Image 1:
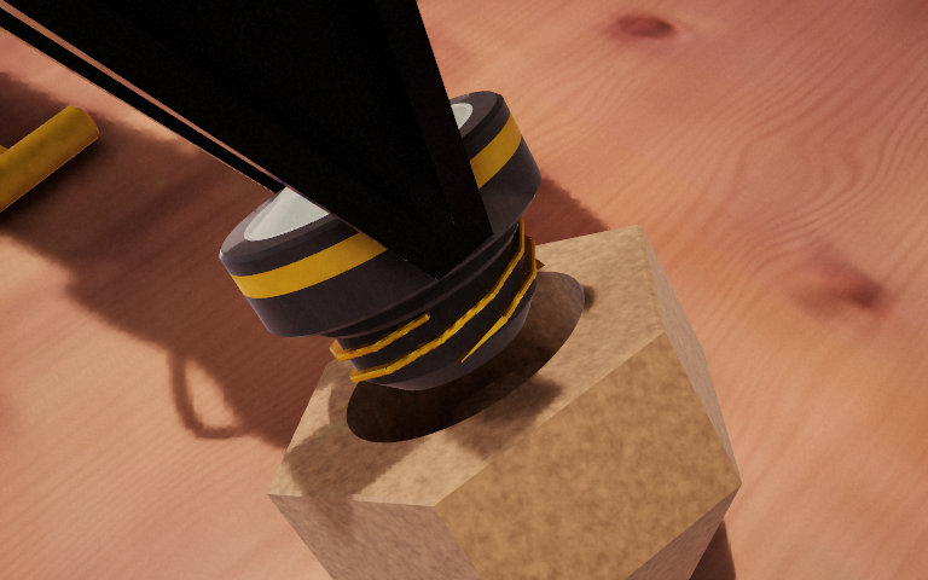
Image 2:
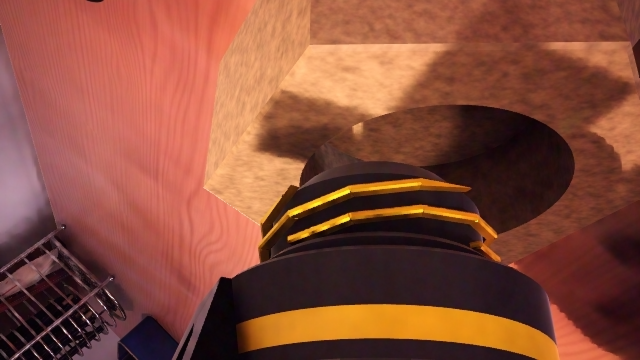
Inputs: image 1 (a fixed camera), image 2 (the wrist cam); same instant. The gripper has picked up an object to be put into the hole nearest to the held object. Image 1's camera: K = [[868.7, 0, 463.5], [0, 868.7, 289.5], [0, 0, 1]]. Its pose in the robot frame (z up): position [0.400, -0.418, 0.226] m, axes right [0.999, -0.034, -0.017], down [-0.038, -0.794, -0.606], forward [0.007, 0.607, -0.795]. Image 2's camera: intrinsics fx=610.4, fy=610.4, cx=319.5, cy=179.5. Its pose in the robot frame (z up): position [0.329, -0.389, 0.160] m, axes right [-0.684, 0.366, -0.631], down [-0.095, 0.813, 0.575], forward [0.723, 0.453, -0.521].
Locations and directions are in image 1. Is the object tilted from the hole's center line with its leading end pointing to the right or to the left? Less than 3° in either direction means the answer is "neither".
neither
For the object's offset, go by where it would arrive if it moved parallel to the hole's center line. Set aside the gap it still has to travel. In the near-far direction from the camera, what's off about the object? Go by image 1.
It's too near the camera.
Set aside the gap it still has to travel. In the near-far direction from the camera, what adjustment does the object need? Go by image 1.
Move it farther from the camera.
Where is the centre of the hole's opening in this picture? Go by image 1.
(461, 349)
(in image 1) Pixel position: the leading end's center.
(458, 341)
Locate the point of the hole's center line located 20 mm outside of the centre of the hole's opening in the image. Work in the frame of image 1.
(410, 266)
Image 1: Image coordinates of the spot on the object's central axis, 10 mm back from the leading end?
(431, 295)
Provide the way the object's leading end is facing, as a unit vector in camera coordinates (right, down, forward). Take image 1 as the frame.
[0.46, 0.82, 0.35]
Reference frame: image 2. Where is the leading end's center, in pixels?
(374, 202)
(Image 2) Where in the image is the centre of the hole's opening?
(432, 188)
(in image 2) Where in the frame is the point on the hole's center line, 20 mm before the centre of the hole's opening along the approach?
(442, 284)
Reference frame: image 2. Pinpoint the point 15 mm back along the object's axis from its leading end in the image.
(376, 282)
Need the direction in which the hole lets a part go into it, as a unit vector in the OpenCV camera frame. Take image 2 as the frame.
[0.01, -0.85, 0.53]
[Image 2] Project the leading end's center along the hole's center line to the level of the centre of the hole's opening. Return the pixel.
(372, 161)
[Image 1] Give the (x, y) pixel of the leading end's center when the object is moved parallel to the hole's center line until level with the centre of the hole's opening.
(481, 378)
